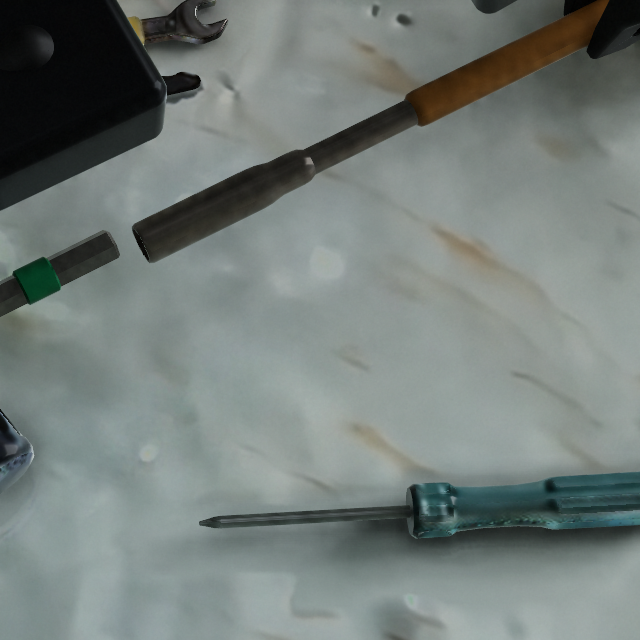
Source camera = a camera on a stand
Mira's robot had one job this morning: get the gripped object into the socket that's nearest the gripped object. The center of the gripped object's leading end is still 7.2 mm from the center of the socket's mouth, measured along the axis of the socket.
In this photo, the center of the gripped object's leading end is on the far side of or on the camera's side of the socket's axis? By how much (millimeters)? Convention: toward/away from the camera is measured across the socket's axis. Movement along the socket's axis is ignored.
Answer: Camera's side, 4.3 mm
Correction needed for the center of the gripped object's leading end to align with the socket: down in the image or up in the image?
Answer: Down
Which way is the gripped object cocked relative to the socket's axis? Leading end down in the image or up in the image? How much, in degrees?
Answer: 0°
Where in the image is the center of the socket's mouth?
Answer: (141, 244)
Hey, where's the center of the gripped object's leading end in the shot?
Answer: (113, 242)
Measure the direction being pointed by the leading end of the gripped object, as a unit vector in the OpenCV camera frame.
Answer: [0.86, -0.45, 0.23]
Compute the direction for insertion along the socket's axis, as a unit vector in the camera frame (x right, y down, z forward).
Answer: [0.87, -0.45, 0.20]
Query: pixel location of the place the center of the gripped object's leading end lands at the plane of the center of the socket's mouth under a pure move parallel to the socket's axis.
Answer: (136, 231)
